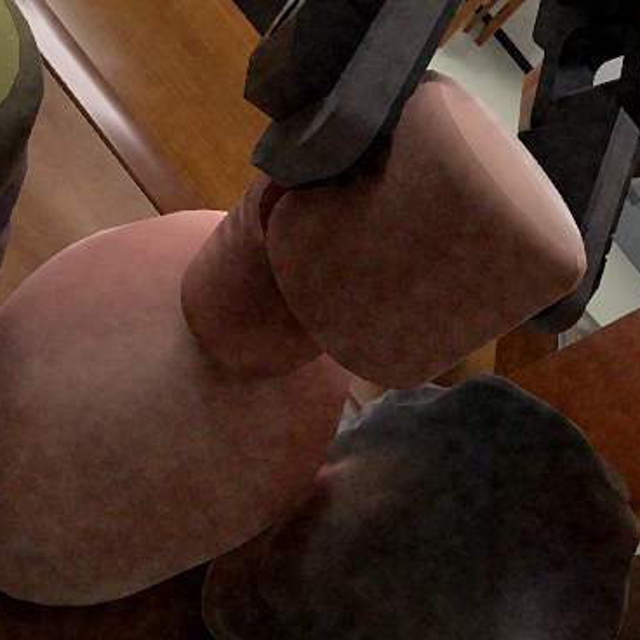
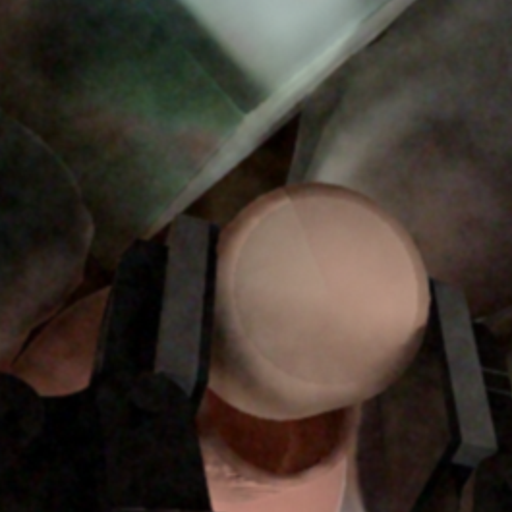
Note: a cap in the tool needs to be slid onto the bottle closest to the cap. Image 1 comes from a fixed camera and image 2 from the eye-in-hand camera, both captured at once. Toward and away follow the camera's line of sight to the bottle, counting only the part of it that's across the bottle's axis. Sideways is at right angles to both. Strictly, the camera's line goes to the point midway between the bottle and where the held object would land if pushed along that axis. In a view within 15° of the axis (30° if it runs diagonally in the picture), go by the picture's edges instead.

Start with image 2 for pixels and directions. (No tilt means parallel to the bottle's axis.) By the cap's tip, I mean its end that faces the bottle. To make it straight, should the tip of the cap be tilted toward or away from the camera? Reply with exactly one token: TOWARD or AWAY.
TOWARD
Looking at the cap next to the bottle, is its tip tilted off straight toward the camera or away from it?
Its tip is tilted off away from the camera.
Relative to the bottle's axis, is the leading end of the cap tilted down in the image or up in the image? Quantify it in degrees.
up, 1°
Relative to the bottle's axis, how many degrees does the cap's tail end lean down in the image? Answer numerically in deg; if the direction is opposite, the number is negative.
1
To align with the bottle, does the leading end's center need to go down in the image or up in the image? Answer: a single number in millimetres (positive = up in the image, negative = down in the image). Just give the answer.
-11.1
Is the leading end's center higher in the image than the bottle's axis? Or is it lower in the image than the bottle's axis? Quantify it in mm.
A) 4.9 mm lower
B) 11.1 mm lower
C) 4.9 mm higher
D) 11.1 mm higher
D
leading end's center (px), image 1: [366, 280]
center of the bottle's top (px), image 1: [333, 232]
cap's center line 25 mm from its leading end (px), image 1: [498, 176]
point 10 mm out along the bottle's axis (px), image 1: [369, 198]
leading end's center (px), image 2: [280, 317]
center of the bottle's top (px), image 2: [279, 395]
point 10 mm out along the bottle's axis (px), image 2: [303, 383]
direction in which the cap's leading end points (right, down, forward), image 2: [-0.18, 0.24, 0.95]
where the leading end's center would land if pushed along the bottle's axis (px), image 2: [267, 325]
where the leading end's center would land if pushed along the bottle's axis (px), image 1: [345, 298]
